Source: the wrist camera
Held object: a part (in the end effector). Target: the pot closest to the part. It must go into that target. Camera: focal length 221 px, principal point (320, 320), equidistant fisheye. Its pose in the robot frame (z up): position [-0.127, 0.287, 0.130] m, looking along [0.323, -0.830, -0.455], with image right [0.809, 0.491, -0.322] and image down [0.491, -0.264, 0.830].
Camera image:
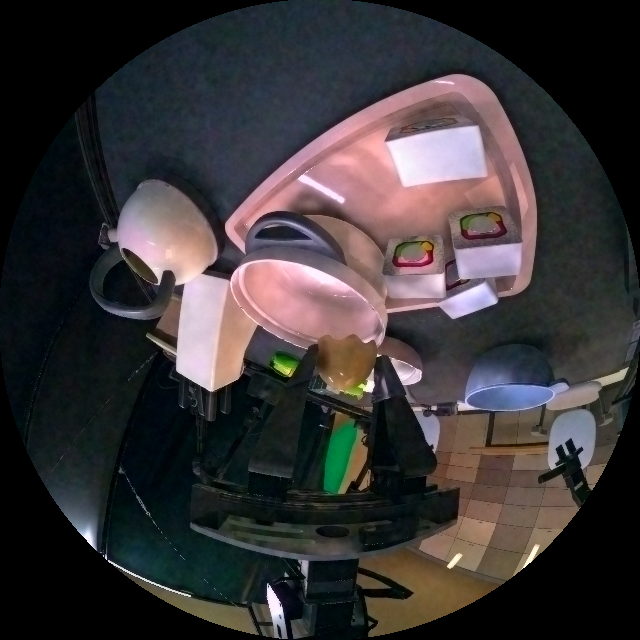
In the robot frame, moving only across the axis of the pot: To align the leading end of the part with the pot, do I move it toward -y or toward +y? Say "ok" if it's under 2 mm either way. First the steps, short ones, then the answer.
Move to the right ≈ -33.1 mm, along [0.92, 0.39, 0.00]
Move away from the viewer ≈ 6.7 mm, along [0.39, -0.92, 0.00]
y: -33.1 × 0.39 + 6.7 × -0.92 = -19.1 mm
So: -y

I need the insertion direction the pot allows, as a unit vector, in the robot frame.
[0.00, 0.00, -1.00]

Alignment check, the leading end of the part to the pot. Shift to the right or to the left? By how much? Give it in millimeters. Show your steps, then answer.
Leading end at (346, 340), pot at (302, 319)
Gap along the axis ≈ 6.5 mm
Pushed straight in, it lands at (348, 331)
Its miss has a component of 47.8 px to the right
Scale that way ≈ 1.44 px/mm
Offset = 47.8 / 1.44 = 33.2 mm
So: 33.2 mm left

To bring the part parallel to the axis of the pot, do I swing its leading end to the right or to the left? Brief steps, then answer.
Leading end at (346, 340)
30 mm back along its center line: (338, 384)
If it were straight, that would be at (332, 382)
The difference has a component of 6.1 px to the right
At about 1.59 px/mm, that's 6.1 / 1.59 = 3.8 mm
Its tail end leans asin(3.8 / 30) = 7° that way, so its leading end points to the left
So: right

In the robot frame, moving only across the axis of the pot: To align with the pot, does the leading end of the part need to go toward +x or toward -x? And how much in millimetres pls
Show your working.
Move to the right ≈ -33.1 mm, along [0.92, 0.39, 0.00]
Move away from the viewer ≈ 6.7 mm, along [0.39, -0.92, 0.00]
x: -33.1 × 0.92 + 6.7 × 0.39 = -27.8 mm
So: 27.8 mm -x

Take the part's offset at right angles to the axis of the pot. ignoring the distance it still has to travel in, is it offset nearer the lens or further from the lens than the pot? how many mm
nearer the lens, 6.7 mm

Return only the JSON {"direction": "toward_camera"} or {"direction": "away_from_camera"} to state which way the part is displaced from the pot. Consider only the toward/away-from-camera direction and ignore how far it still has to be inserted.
{"direction": "toward_camera"}

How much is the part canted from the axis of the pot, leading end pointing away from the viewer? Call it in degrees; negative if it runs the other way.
-2

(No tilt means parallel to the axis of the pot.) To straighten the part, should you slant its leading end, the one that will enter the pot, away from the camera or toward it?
away

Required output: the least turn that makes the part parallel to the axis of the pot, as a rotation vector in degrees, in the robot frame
[1, -8, 0]
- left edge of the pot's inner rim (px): (233, 293)
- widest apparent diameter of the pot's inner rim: 159 px
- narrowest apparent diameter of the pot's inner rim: 75 px
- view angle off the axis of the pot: 65 degrees
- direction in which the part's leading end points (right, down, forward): [0.20, -0.88, 0.42]
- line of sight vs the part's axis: 69 degrees
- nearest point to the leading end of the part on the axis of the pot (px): (299, 327)
